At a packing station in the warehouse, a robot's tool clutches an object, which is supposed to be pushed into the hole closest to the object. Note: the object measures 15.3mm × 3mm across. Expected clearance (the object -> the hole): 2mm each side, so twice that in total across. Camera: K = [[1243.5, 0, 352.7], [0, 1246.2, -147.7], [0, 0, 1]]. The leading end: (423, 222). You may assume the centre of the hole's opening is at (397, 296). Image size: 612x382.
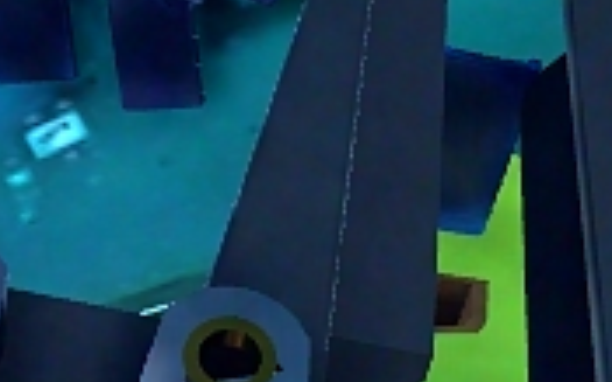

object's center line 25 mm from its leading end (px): (470, 71)
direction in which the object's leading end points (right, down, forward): [-0.19, 0.84, 0.51]
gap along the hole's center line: 11.9 mm
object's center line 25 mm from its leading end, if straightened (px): (456, 104)
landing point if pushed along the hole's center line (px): (409, 269)
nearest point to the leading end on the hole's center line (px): (411, 249)

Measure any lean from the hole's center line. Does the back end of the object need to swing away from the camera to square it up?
No

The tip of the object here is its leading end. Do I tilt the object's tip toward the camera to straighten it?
No.

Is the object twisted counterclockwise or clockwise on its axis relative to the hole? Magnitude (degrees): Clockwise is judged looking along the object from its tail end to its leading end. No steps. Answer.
clockwise, 1°

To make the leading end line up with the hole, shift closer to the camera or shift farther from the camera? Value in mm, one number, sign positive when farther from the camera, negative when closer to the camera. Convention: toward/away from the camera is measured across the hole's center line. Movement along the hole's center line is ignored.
-4.2

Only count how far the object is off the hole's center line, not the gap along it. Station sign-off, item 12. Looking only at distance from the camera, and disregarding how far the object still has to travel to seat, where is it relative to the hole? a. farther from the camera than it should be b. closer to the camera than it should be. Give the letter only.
a

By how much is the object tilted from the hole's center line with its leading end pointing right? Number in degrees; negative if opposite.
-1

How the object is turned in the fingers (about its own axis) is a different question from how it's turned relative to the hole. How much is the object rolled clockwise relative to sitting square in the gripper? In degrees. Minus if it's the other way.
0
